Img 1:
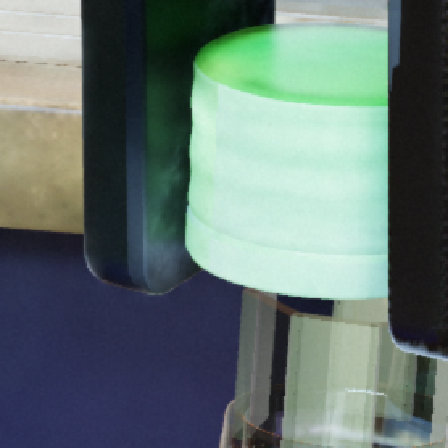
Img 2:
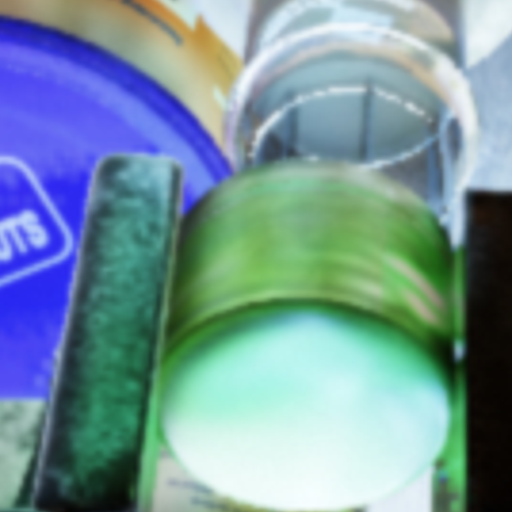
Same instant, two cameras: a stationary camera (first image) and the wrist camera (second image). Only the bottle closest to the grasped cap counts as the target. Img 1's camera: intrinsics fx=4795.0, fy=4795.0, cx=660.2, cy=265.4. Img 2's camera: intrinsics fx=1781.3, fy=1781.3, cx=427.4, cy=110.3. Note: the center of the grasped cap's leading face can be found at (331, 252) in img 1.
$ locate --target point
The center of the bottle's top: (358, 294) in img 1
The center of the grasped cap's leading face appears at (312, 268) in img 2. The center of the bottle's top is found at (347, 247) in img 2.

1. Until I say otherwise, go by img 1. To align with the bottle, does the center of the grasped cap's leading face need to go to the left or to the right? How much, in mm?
Right, 2.7 mm
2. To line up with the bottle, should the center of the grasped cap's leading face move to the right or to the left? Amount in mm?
Right, 2.7 mm
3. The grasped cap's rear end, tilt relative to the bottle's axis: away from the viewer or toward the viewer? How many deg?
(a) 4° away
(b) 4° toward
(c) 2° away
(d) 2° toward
b
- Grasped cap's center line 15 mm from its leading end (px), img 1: (339, 89)
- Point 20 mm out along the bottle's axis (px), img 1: (376, 74)
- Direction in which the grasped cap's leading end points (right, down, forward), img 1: [-0.06, 0.95, 0.32]
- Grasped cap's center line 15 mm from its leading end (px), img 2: (304, 389)
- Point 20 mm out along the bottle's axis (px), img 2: (340, 396)
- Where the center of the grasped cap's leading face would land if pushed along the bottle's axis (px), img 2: (314, 245)
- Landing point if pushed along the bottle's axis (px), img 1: (328, 288)
